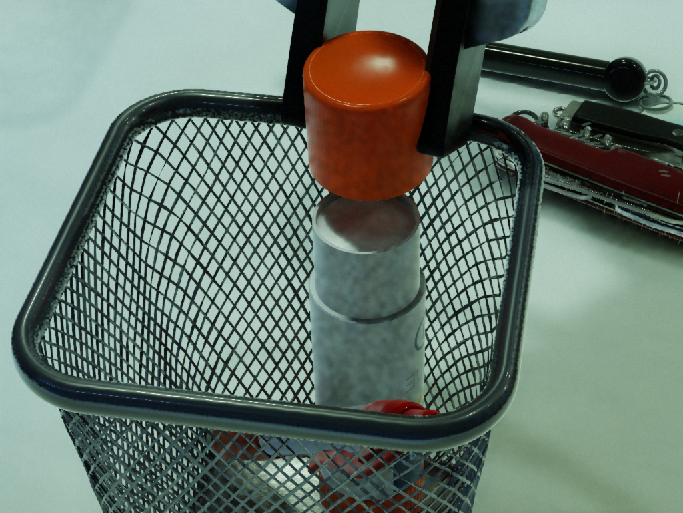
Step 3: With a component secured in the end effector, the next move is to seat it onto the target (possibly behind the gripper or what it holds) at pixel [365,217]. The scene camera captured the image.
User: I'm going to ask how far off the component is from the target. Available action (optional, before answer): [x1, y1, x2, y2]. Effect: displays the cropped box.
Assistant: [220, 0, 530, 310]
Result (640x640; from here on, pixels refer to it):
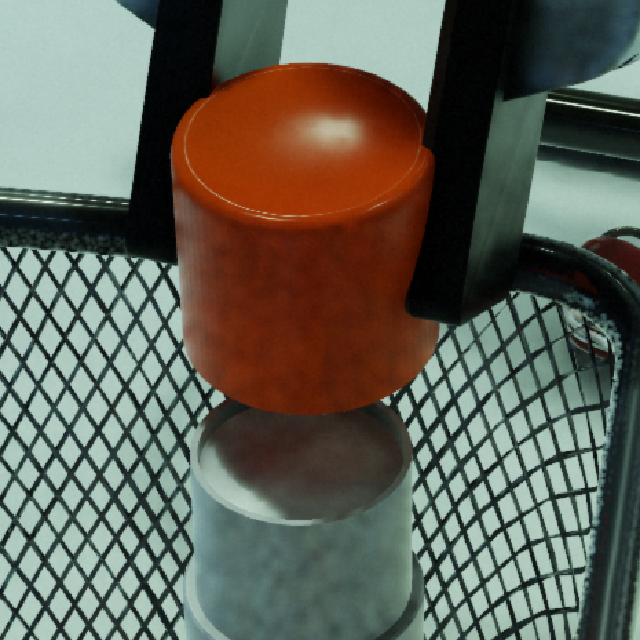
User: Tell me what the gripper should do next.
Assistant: Swing the component's back end 4 degrees to the far side, pivoting on its bottom. Shift the component 1.2 mm left and 7.7 mm to the near side. Then slide it straight on.
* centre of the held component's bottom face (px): [311, 328]
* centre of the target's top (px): [300, 449]
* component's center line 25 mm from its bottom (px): [303, 141]
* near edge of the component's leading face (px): [312, 417]
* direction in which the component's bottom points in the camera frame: [0.04, 0.70, 0.71]
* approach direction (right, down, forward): [0.02, 0.74, 0.67]
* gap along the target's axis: 10.1 mm
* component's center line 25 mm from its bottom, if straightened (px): [308, 131]
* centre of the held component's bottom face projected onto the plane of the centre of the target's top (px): [311, 402]
